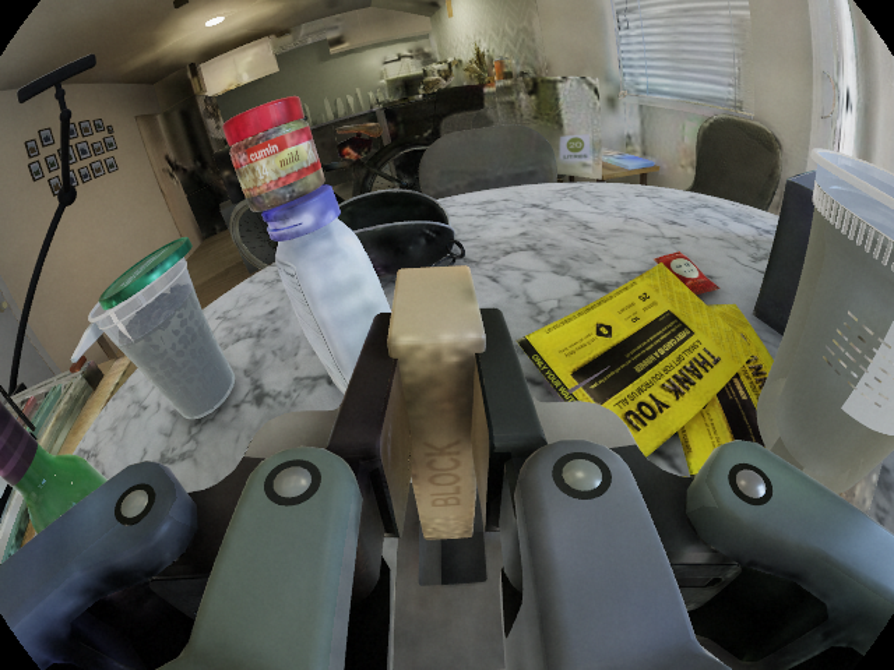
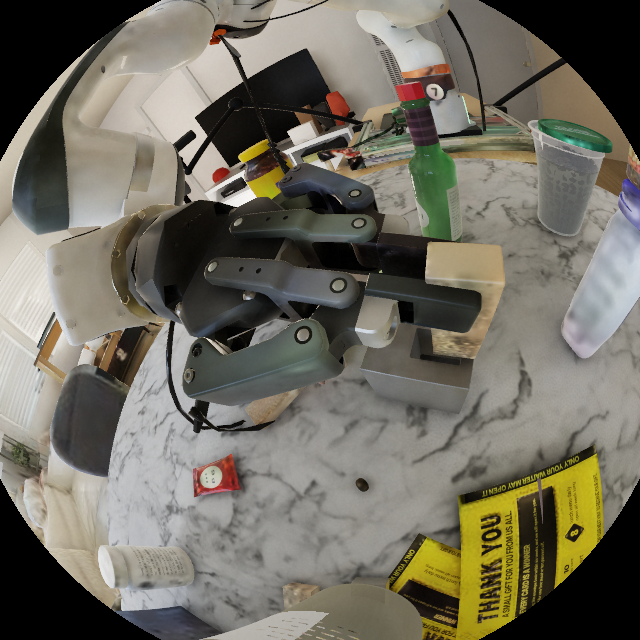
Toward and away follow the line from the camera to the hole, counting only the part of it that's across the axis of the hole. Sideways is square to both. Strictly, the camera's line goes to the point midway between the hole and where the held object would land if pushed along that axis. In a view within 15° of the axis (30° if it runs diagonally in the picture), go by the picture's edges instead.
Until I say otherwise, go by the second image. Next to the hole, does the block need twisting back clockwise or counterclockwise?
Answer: clockwise
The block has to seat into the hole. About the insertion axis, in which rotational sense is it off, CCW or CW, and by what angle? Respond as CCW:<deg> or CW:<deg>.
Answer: CCW:2
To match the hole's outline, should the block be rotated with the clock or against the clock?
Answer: with
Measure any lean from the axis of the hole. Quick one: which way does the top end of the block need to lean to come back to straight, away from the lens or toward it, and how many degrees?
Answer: Away from the lens, 9°
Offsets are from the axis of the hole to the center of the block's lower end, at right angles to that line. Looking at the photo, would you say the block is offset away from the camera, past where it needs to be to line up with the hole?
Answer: No
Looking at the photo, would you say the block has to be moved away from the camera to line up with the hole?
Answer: Yes
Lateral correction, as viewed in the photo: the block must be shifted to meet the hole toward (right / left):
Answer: Left
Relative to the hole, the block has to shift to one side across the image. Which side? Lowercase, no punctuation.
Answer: left
